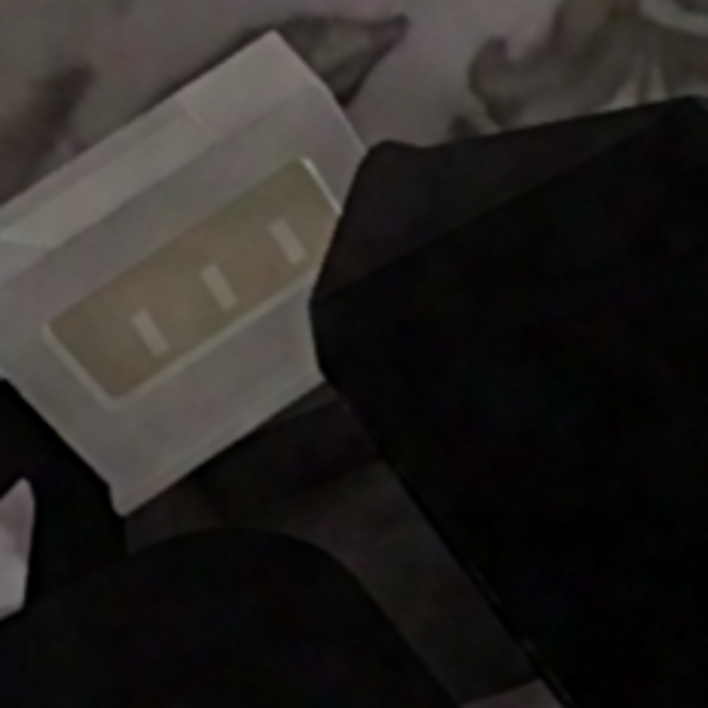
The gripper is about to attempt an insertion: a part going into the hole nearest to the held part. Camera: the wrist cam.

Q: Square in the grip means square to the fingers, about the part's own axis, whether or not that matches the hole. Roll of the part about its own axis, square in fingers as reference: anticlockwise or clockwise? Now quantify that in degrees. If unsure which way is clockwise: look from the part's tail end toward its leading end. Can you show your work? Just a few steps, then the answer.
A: Across its leading end, its midline runs from (114, 454) to (418, 249)
Square in the fingers, that would run from (115, 427) to (429, 269)
So it's rolled about 12° anticlockwise
Answer: 12° anticlockwise

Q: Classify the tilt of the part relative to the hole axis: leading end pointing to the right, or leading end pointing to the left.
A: Right

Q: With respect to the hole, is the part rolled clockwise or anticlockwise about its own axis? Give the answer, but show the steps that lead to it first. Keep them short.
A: Across its leading end, its midline runs from (114, 454) to (418, 249)
Matched to the hole, that would run from (115, 422) to (430, 273)
So it's rolled about 14° anticlockwise
Answer: Anticlockwise

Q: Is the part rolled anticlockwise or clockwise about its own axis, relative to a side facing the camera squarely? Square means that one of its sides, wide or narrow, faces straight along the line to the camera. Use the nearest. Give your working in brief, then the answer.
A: Across its leading end, its midline runs from (114, 454) to (418, 249)
Square to the camera, that would run from (118, 472) to (406, 237)
So it's rolled about 9° clockwise
Answer: Clockwise

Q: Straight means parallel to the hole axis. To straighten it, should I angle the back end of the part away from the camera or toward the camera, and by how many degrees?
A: Away from the camera, 8 degrees

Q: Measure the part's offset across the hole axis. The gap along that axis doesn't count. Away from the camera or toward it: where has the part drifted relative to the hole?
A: Away from it

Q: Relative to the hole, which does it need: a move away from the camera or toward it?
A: toward
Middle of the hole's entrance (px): (336, 465)
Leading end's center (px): (268, 350)
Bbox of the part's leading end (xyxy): [108, 211, 454, 519]
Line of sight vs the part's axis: 55°
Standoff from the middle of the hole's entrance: 16.3 mm
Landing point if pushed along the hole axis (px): (321, 442)
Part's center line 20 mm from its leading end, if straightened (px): (196, 227)
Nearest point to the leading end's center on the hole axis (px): (281, 369)
